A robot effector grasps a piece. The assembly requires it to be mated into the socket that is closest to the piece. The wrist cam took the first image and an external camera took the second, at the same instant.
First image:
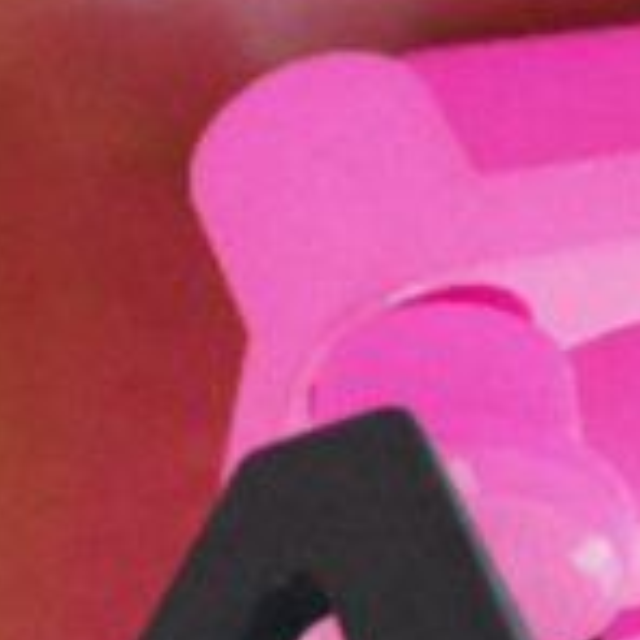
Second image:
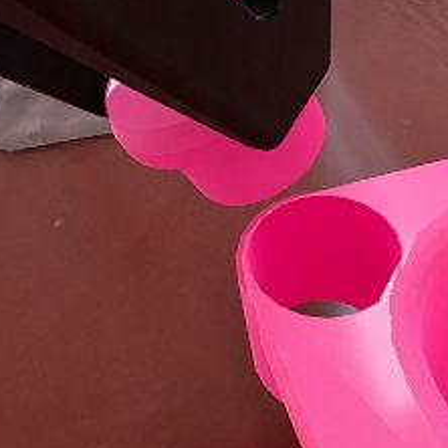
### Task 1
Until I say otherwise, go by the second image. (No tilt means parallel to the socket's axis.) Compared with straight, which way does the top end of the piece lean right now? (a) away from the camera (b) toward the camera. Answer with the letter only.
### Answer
b
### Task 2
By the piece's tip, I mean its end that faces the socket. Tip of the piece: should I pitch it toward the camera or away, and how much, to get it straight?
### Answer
Toward, 8°
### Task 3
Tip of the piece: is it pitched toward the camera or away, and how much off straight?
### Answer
Away, 8°
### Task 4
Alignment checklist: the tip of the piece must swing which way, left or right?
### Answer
left
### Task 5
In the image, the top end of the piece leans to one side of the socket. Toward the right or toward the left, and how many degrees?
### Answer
Toward the left, 21°
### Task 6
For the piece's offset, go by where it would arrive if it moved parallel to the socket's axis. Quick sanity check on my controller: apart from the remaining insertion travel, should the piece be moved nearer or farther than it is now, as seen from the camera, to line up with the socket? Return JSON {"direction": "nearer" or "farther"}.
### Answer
{"direction": "nearer"}
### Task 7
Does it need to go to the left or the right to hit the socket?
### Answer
right
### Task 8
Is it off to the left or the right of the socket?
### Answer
left
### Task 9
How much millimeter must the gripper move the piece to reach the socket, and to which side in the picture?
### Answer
10.0 mm to the right
